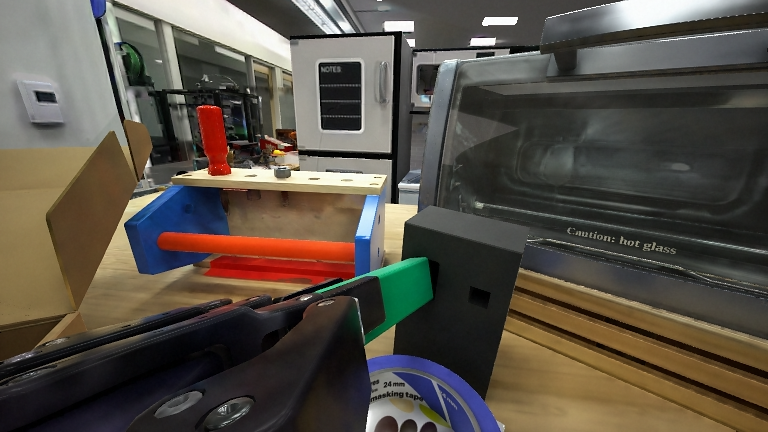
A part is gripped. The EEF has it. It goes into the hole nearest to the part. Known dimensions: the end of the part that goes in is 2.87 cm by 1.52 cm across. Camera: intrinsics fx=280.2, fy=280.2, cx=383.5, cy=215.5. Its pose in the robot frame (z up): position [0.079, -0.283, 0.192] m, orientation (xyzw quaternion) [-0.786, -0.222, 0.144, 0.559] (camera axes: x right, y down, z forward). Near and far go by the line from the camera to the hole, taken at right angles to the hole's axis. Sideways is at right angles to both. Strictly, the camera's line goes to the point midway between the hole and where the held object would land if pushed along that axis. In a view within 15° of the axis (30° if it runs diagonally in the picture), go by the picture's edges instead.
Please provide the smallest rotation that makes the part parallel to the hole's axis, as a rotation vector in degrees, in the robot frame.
[13, 0, 5]
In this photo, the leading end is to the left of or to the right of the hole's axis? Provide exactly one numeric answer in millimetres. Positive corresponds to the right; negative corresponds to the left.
-2
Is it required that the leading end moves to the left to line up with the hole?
No
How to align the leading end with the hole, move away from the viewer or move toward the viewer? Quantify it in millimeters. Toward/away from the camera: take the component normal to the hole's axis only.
Away, 1 mm
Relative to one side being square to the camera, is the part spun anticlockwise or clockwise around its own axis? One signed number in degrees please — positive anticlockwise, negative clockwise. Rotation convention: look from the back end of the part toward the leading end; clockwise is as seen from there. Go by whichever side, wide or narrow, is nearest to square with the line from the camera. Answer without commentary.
-23
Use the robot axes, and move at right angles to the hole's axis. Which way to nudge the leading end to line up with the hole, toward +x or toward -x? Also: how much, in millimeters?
+x, 2 mm
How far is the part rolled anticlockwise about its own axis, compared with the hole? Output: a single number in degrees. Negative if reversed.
+21
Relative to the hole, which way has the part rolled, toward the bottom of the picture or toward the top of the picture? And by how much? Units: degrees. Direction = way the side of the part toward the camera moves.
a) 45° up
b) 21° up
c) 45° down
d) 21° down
b
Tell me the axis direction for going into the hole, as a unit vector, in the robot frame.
[0.00, 1.00, 0.00]
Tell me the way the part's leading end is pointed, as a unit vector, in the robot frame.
[0.08, 0.97, -0.22]
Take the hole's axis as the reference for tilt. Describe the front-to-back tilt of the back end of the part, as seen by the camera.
Leaning toward the camera
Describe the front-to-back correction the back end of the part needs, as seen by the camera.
Leaning away from the camera
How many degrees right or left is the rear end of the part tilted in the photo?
10° left.
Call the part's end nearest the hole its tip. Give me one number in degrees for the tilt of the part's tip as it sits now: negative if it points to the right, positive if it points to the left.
-10°
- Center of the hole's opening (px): (425, 278)
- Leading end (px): (420, 278)
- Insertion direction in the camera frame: [0.51, -0.28, 0.81]
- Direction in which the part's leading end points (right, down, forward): [0.56, -0.05, 0.83]
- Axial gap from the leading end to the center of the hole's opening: 4 mm
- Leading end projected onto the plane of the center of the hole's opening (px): (423, 275)
